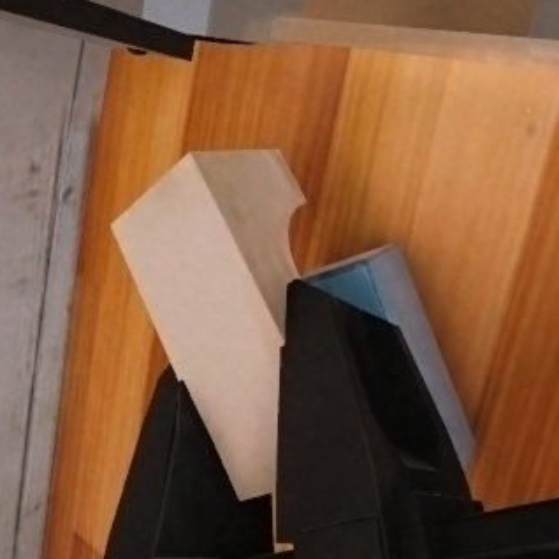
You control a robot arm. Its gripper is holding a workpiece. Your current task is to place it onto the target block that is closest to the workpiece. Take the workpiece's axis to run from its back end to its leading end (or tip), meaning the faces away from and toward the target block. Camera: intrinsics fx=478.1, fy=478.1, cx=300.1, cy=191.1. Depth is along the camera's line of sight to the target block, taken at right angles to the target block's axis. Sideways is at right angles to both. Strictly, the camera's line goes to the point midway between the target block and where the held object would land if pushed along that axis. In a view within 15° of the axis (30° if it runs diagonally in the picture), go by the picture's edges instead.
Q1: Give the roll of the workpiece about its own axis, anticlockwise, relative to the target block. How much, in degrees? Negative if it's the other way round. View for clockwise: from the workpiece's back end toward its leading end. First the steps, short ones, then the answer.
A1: Across its leading end, its midline runs from (239, 179) to (358, 410)
Matched to the target block, that would run from (253, 170) to (340, 414)
So it's rolled about 10° anticlockwise
So: +10
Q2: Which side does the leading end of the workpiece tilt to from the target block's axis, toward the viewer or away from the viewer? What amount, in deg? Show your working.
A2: If it were straight, the workpiece would be seen about 32° from end-on
It's seen about 37° from end-on
Its back end leans 37 - 32 = 5° away from the viewer, so its leading end points toward the viewer
So: 5° toward
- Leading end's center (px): (295, 288)
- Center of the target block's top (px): (357, 390)
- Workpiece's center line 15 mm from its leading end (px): (257, 306)
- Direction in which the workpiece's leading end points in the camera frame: [0.54, -0.09, 0.84]
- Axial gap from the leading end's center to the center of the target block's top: 11.0 mm
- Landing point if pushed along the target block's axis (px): (315, 278)
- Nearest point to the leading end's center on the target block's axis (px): (340, 410)
